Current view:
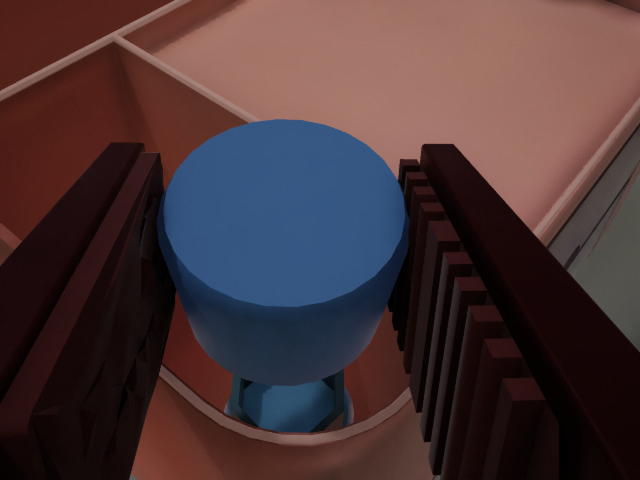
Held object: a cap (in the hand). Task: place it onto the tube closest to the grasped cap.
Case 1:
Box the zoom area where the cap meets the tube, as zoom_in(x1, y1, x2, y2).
zoom_in(40, 90, 430, 480)
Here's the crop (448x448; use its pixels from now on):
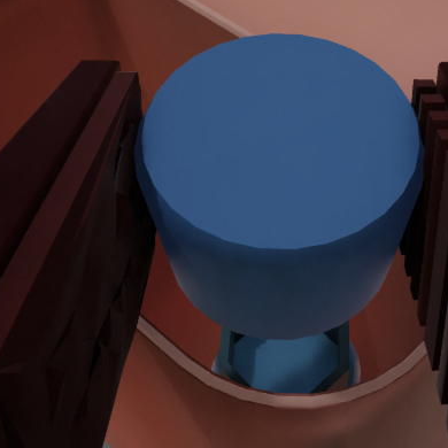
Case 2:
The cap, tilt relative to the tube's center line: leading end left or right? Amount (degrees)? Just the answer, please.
1° left
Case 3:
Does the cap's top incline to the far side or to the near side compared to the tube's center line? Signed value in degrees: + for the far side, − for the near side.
-4
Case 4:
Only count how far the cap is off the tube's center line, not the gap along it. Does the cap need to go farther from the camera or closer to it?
Farther from the camera, by 1.8 mm.
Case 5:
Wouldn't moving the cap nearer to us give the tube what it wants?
No
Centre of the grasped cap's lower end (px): (281, 242)
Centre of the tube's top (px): (285, 341)
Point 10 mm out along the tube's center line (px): (284, 308)
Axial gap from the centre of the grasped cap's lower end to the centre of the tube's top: 0.0288 m
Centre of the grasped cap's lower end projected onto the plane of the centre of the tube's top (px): (284, 352)
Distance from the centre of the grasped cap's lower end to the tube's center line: 0.0018 m
